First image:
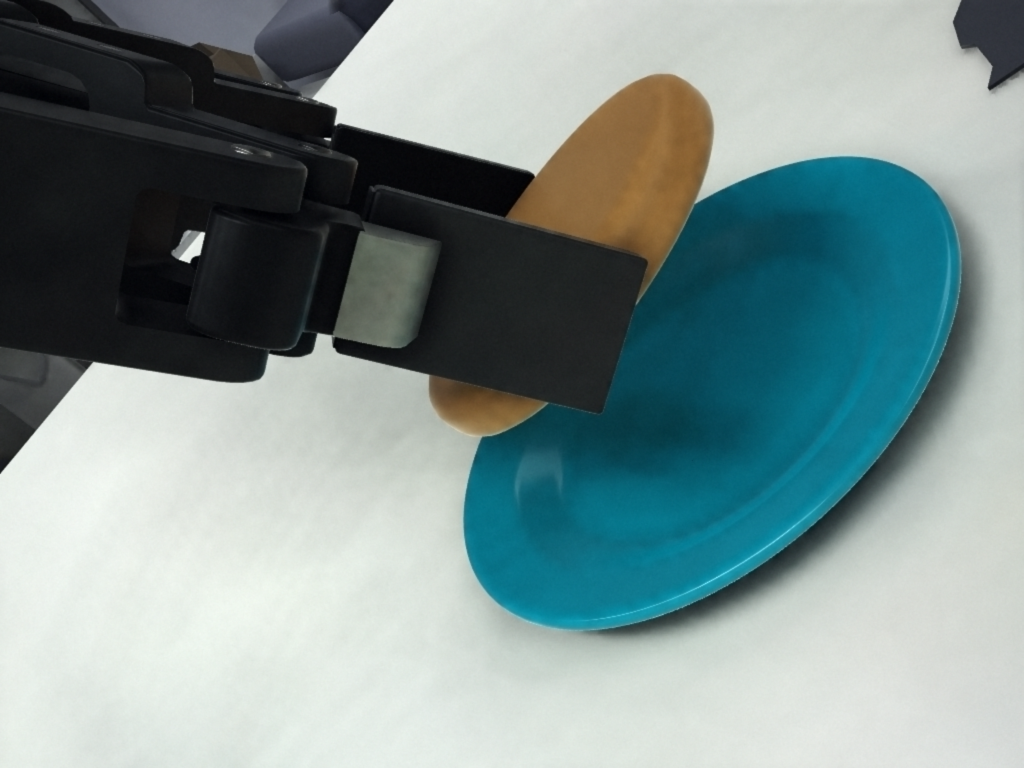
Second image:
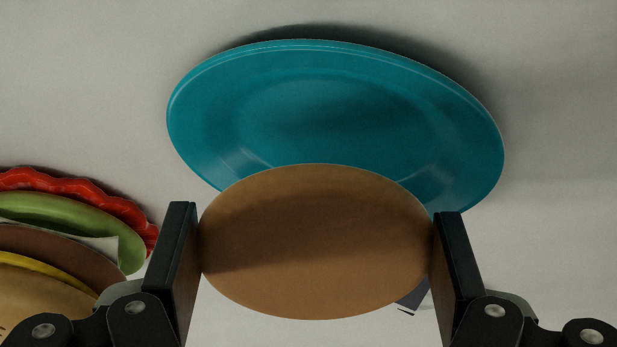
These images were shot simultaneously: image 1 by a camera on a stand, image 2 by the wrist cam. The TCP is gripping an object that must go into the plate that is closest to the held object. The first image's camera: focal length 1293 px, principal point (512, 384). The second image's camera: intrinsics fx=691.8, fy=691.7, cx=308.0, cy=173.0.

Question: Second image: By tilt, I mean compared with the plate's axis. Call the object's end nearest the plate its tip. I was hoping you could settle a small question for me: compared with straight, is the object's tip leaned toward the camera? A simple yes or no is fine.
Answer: No
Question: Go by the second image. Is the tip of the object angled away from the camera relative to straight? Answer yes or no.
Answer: yes
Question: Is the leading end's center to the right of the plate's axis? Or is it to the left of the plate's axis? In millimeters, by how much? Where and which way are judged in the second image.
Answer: Left, 0.4 mm
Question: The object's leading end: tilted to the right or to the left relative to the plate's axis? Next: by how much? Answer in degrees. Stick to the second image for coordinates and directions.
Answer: Left, 8 deg
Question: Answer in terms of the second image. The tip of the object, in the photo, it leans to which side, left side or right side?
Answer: left
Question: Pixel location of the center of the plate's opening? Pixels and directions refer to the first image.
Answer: (682, 371)
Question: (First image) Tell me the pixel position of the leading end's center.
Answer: (587, 271)
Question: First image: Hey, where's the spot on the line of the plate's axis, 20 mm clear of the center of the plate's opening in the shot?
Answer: (610, 295)
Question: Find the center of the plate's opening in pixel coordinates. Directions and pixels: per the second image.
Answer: (329, 157)
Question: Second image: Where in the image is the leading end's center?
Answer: (314, 235)
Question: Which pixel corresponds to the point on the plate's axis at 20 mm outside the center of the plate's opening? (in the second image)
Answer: (319, 215)
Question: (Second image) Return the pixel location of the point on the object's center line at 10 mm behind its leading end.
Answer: (315, 265)
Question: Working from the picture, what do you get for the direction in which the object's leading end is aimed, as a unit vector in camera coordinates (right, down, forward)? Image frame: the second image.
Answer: [0.00, -0.76, 0.66]
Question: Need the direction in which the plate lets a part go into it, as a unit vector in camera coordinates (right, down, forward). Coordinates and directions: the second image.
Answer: [0.15, -0.86, 0.50]
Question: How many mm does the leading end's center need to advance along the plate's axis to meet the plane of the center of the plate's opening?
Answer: 26.2 mm
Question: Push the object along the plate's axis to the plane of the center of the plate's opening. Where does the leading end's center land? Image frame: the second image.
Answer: (327, 156)
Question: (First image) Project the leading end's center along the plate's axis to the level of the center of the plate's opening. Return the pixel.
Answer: (683, 372)
